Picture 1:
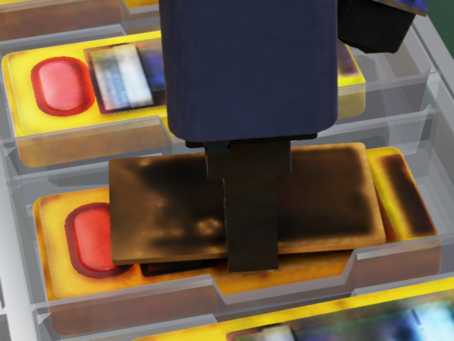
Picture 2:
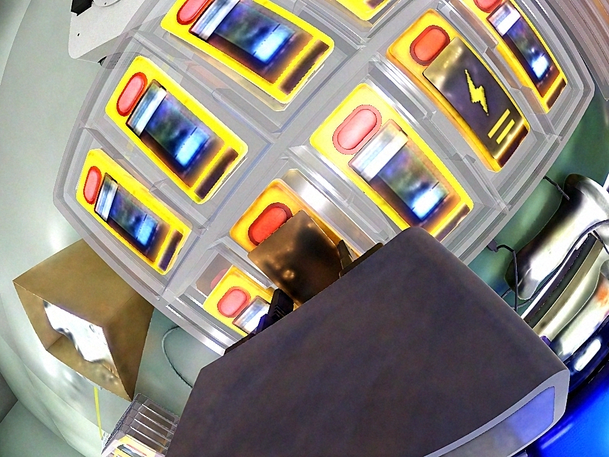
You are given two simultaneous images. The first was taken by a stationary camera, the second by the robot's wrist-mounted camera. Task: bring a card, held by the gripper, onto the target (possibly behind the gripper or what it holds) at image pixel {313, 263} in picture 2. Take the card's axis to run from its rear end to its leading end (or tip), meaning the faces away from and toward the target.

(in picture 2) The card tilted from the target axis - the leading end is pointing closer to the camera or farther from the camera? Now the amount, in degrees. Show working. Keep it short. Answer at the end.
Leading end at (312, 274)
10 mm back along its center line: (312, 281)
If it were straight, that would be at (312, 281)
The difference has a component of 0.0 px closer to the camera
At about 1.19 px/mm, that's 0.0 / 1.19 = 0.0 mm
Its rear end leans asin(0.0 / 10) = 0° that way
=> 0°

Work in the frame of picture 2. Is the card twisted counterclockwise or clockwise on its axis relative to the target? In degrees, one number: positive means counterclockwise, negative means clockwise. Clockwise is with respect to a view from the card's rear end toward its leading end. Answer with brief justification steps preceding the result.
Across its leading end, its midline runs from (286, 293) to (342, 252)
Matched to the target, that would run from (288, 295) to (339, 250)
So it's rolled about 7° clockwise
=> -7

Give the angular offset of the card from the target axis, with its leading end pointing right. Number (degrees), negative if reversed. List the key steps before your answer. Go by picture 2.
Leading end at (312, 274)
10 mm back along its center line: (312, 281)
If it were straight, that would be at (312, 281)
The difference has a component of 0.2 px right
At about 1.4 px/mm, that's 0.2 / 1.4 = 0.1 mm
Its rear end leans asin(0.1 / 10) = 1° that way, so its leading end points left
=> -1

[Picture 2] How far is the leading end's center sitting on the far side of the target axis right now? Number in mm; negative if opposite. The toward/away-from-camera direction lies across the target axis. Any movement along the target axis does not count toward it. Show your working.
Picture 2: leading end at (312, 274), target at (313, 263)
Picture 1: leading end at (242, 203), target at (233, 219)
Let g be the gap along the axis, d the offset away from picture 2's camera, and s the offset to the right in picture 2
s ≈ -0.2 mm
In picture 2 it looks 8.0 mm out along the axis: 0.46 g + 0.89 d = 8.0
In picture 1 it looks 4.9 mm out along the axis: 0.78 g - 0.39 d + 0.48 s = 4.9
Solving: g = 8.7 mm, d = 4.5 mm
=> 4.5
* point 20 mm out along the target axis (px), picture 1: (230, 170)
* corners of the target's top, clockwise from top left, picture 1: (30, 194), (399, 142), (446, 245), (48, 304)
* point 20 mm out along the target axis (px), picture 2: (313, 276)
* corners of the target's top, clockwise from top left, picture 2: (274, 178), (394, 288), (343, 328), (226, 234)
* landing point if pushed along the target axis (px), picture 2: (313, 268)
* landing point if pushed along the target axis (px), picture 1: (243, 224)
